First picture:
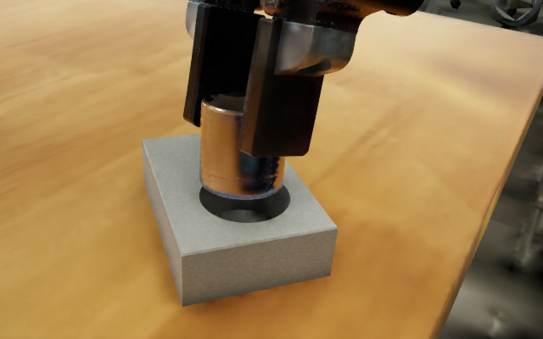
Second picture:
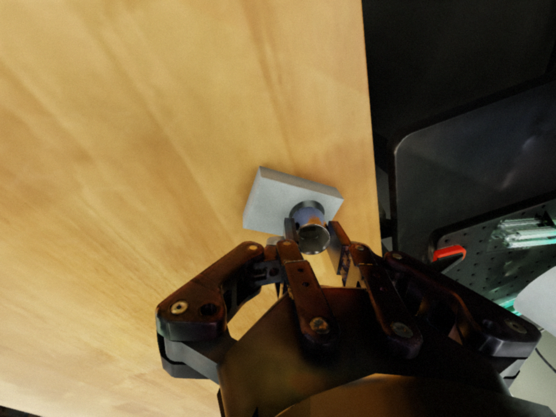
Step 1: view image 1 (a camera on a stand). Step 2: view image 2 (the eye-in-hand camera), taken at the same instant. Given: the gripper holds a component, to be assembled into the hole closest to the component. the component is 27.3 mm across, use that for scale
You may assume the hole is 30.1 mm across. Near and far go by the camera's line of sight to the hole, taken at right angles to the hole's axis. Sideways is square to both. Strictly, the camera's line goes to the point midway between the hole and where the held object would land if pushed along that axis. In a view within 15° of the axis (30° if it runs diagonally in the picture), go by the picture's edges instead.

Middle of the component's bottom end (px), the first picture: (241, 185)
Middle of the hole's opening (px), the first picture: (245, 195)
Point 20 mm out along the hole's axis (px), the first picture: (247, 142)
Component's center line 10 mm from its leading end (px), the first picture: (242, 156)
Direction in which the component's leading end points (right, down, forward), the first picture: [-0.07, 0.94, 0.35]
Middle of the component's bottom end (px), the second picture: (307, 220)
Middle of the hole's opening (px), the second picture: (306, 215)
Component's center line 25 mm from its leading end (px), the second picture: (311, 238)
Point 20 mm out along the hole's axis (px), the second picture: (312, 231)
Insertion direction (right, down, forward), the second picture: [-0.13, -0.56, 0.82]
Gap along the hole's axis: 4.5 mm
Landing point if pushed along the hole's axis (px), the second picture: (306, 217)
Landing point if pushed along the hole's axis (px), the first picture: (240, 196)
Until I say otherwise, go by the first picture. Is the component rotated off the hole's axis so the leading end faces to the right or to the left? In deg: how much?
0°
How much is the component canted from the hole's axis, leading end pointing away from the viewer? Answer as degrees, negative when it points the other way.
-11
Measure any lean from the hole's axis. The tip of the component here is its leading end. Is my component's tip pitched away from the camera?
No.
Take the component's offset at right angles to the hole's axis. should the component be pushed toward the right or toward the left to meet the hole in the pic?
toward the right
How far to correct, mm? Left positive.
-1.4 mm
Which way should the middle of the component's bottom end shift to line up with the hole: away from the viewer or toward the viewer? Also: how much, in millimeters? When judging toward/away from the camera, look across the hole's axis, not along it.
Away, 0.9 mm
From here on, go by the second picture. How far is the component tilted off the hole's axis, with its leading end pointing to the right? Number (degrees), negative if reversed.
5
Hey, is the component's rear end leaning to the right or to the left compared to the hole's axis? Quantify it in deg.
Left, 5°
